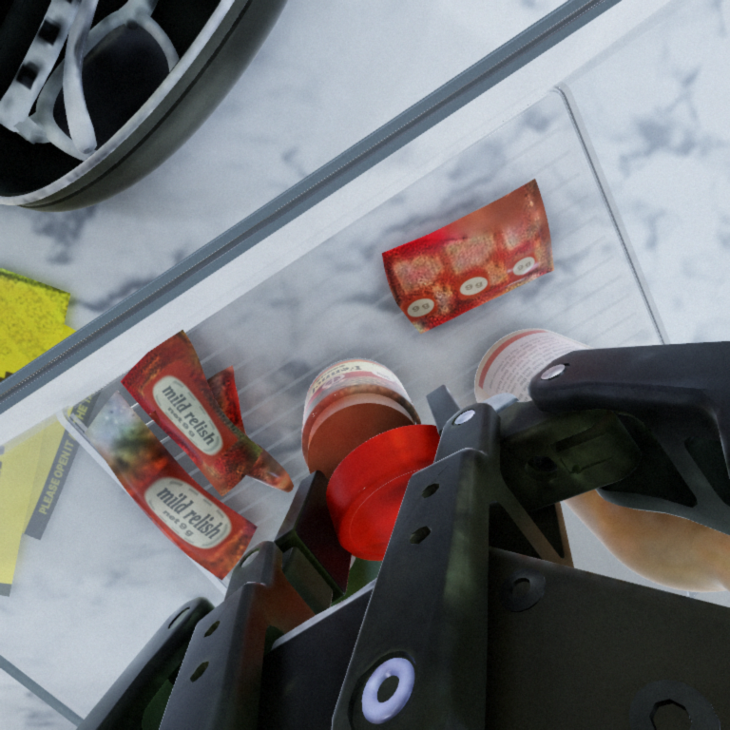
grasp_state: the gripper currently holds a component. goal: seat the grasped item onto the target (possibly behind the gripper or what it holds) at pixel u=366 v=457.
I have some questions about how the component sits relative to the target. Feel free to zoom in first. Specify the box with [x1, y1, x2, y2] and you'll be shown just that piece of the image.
[280, 350, 590, 660]
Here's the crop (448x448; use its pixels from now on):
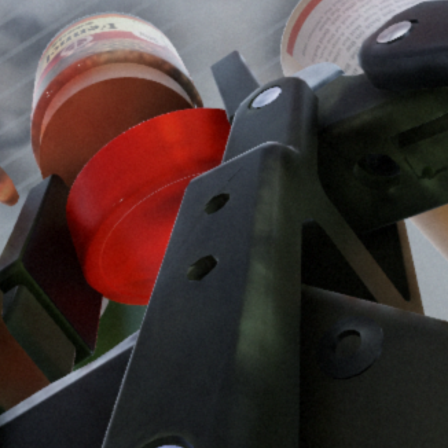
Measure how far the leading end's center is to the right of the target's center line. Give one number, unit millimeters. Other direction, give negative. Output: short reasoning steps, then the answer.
Leading end at (169, 187), target at (124, 155)
Gap along the axis ≈ 16.8 mm
Pushed straight on, it lands at (157, 149)
Its miss has a component of 33.8 px to the right
Scale that way ≈ 4.26 px/mm
Offset = 33.8 / 4.26 = 7.9 mm
Answer: 7.9
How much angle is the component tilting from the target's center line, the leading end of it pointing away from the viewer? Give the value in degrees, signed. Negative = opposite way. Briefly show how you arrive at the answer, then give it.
Leading end at (169, 187)
10 mm back along its center line: (187, 226)
If it were straight, that would be at (178, 214)
The difference has a component of 16.1 px away from the viewer
At about 4.41 px/mm, that's 16.1 / 4.41 = 3.7 mm
Its tail end leans asin(3.7 / 10) = 22° that way, so its leading end points toward the viewer
Answer: -22
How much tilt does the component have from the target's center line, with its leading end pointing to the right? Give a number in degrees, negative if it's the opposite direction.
-7
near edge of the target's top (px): (103, 79)
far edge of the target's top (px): (143, 226)
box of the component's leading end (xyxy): [66, 106, 265, 255]
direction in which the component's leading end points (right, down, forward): [-0.30, -0.56, 0.77]
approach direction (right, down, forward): [-0.10, -0.28, 0.96]
